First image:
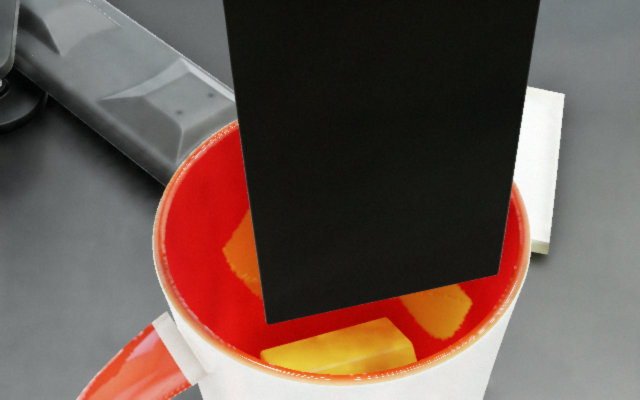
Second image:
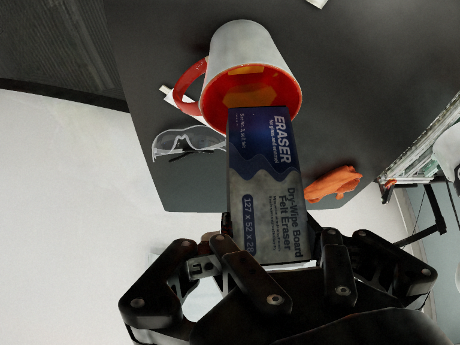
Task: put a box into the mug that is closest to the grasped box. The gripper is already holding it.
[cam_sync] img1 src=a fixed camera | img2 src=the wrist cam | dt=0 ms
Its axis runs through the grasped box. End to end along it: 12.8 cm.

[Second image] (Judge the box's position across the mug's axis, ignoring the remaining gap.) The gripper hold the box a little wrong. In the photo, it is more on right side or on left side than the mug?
Right side
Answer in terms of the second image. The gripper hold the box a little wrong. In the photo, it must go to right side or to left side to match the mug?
Left side
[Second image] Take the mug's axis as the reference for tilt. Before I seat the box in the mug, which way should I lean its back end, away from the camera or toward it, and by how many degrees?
Toward the camera, by 2 degrees.
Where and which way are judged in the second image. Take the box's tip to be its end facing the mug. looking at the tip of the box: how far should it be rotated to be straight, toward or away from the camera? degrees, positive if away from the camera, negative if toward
+2°
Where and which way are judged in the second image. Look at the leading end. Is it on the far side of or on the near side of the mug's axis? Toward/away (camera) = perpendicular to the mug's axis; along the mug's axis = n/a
Far side
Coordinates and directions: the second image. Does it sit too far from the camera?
Yes.
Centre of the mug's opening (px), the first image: (341, 223)
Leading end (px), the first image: (367, 251)
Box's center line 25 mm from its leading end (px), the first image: (370, 181)
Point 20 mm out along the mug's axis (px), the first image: (340, 165)
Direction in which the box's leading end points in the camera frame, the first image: [0.01, 0.63, 0.77]
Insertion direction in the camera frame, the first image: [0.02, 0.66, 0.75]
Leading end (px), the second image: (255, 116)
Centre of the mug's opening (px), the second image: (251, 106)
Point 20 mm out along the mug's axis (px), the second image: (254, 123)
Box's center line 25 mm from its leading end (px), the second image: (258, 139)
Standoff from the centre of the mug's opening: 1.8 mm
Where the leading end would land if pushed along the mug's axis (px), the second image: (254, 115)
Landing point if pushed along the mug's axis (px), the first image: (367, 256)
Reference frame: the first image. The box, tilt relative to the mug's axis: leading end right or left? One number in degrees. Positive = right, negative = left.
-1
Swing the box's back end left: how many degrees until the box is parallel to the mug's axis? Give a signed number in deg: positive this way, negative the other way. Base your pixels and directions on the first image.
1
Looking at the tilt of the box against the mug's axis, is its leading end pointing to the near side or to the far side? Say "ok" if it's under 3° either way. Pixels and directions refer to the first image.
ok
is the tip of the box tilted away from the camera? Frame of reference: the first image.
yes
